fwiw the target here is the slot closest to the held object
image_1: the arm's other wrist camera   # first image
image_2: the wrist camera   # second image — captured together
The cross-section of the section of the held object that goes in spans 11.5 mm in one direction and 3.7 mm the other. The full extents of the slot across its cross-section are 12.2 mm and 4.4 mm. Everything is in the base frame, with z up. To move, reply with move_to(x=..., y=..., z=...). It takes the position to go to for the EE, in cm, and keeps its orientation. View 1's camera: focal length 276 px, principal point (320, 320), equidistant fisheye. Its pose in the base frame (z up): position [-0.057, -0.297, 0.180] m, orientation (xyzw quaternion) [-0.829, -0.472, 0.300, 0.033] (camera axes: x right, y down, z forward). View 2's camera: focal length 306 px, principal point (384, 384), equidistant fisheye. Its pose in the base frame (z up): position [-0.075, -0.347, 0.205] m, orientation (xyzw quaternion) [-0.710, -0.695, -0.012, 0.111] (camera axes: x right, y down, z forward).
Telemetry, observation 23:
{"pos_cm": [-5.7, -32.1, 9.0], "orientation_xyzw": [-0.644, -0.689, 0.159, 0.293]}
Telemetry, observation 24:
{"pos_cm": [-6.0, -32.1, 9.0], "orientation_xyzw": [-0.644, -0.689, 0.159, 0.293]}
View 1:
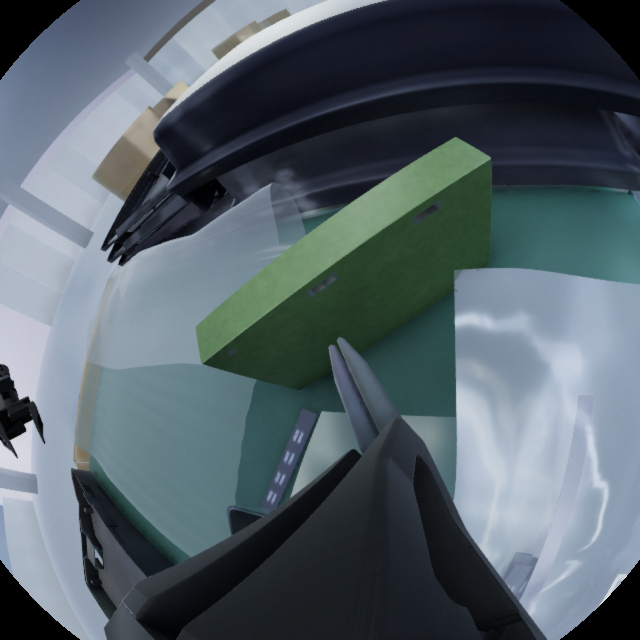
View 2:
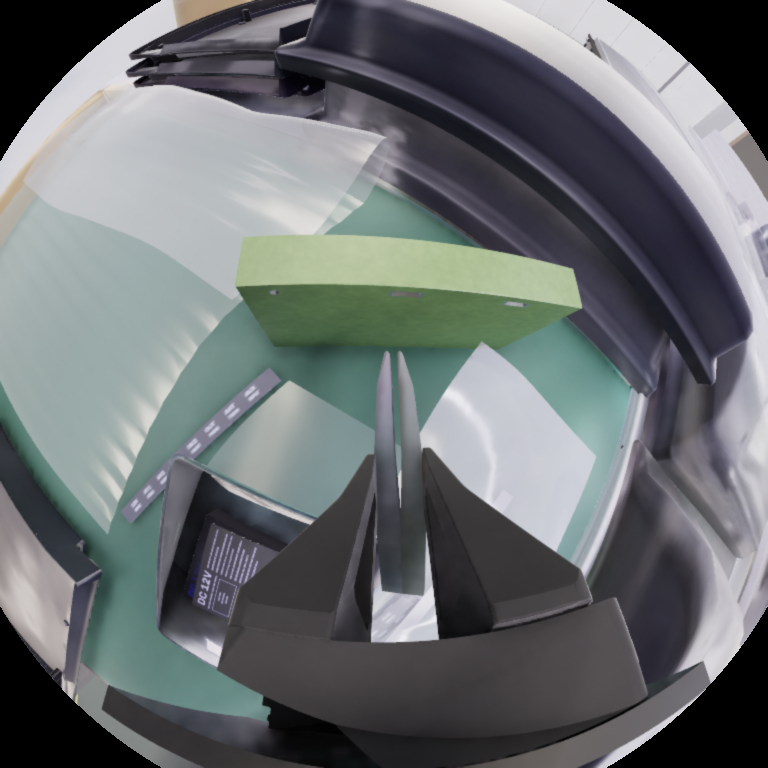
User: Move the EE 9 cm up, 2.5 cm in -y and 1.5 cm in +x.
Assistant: move_to(x=-4.5, y=-34.6, z=18.0)
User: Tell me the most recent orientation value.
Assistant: [-0.644, -0.689, 0.159, 0.293]
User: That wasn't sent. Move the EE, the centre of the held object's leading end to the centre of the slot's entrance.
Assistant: move_to(x=-8.5, y=-31.4, z=9.1)
